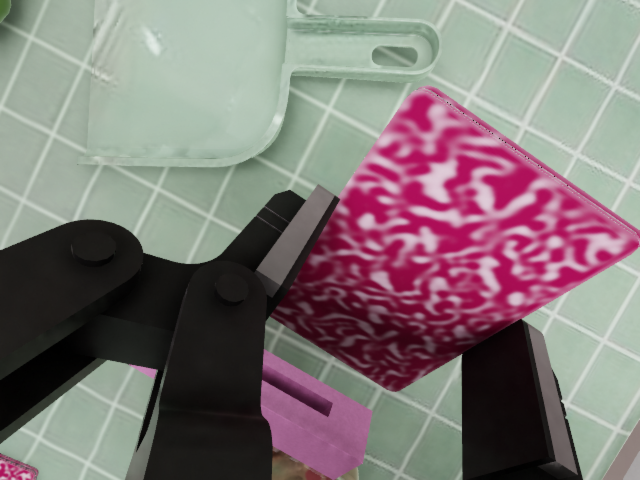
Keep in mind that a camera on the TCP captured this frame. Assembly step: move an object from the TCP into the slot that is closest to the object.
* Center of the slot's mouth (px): [275, 378]
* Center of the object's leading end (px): [328, 350]
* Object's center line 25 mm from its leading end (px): [366, 317]
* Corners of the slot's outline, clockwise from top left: [224, 341], [333, 403], [328, 417], [215, 353]
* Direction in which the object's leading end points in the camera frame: [-0.45, 0.62, 0.64]
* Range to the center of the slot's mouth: 18.7 cm
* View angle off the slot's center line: 30.5°

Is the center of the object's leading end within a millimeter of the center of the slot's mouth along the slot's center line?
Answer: No
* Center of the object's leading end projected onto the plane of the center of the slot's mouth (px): [274, 411]
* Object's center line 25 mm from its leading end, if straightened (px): [362, 312]

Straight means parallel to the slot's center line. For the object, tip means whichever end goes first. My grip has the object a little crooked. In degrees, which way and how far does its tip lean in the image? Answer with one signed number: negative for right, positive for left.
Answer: 2.5°

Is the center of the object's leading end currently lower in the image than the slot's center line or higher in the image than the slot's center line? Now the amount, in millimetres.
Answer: Lower, 15 mm

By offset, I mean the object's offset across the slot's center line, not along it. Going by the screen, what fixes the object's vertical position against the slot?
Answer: Bring it higher

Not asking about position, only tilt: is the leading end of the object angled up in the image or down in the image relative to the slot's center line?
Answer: Up

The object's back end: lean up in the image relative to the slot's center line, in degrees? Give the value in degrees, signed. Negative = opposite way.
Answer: -2.8
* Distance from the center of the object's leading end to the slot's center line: 15 mm
